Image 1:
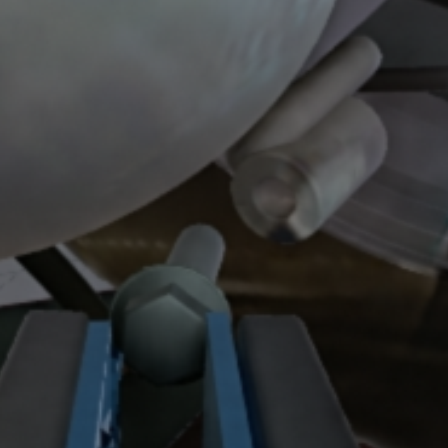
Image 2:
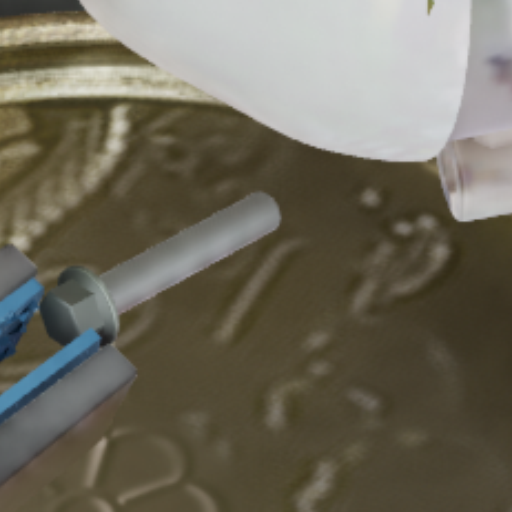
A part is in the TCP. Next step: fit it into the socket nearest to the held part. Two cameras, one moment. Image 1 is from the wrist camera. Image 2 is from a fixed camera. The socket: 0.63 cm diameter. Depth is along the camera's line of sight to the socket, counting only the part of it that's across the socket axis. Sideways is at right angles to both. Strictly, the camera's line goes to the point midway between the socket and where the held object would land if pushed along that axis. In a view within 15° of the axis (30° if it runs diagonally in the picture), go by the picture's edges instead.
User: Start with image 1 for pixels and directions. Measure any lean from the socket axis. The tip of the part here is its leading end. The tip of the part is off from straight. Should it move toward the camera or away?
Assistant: toward
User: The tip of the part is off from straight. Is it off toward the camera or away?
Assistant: away
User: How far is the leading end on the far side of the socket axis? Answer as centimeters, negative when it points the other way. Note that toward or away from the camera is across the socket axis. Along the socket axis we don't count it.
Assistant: -0.86
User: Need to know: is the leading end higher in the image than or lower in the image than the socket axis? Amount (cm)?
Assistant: 0.21 cm higher
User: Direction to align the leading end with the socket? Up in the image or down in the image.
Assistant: down
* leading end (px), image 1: (201, 246)
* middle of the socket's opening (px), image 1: (274, 199)
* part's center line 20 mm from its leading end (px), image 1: (184, 287)
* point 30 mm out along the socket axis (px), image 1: (170, 296)
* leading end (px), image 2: (268, 209)
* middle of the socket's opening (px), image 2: (448, 171)
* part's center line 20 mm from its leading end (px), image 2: (165, 264)
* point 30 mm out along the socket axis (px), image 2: (248, 209)
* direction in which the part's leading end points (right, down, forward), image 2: [0.73, -0.40, 0.56]
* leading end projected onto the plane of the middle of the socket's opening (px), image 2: (461, 172)
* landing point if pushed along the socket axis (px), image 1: (299, 156)
